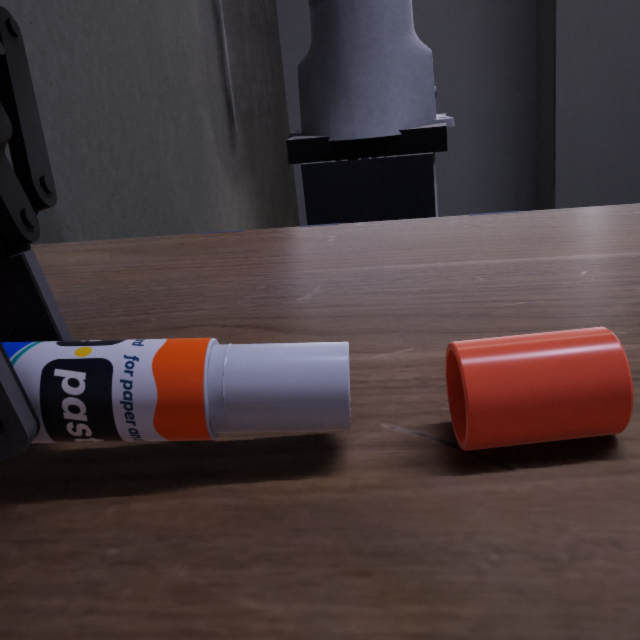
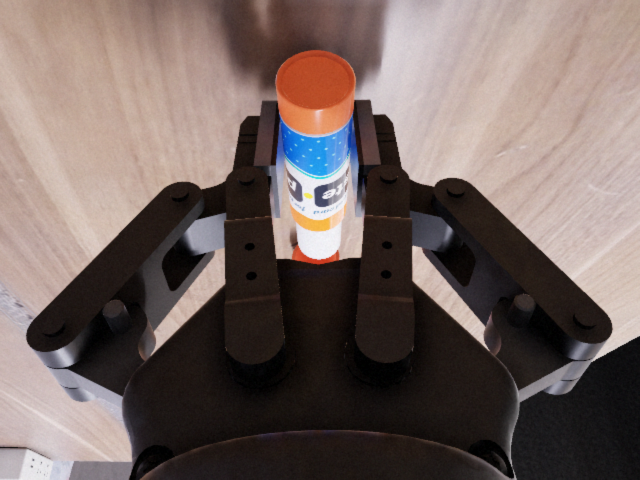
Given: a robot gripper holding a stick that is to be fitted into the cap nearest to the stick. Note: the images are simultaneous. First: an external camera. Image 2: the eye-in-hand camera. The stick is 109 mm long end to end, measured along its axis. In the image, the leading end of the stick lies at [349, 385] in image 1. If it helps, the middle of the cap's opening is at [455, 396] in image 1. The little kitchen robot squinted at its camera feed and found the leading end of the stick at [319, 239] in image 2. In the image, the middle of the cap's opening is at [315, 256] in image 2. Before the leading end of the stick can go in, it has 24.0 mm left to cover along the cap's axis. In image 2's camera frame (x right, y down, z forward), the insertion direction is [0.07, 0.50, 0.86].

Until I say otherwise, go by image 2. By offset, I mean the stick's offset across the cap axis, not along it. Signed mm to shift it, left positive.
3.0 mm

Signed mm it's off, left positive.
-3.0 mm

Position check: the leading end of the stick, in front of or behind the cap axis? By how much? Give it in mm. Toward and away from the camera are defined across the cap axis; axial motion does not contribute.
4.2 mm in front

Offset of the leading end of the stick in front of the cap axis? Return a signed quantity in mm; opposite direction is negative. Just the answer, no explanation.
4.2

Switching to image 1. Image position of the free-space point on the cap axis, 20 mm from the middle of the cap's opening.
[369, 405]

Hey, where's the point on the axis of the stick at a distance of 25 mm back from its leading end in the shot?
[243, 388]

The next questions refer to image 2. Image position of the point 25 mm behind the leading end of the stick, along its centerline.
[318, 214]

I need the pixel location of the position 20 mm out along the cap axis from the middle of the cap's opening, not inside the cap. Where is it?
[312, 237]

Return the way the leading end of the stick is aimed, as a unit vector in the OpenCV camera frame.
[0.01, 0.44, 0.90]

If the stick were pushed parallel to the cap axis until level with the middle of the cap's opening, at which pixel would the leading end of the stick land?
[322, 263]

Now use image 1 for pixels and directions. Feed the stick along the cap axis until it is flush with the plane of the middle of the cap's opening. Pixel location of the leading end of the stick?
[452, 375]
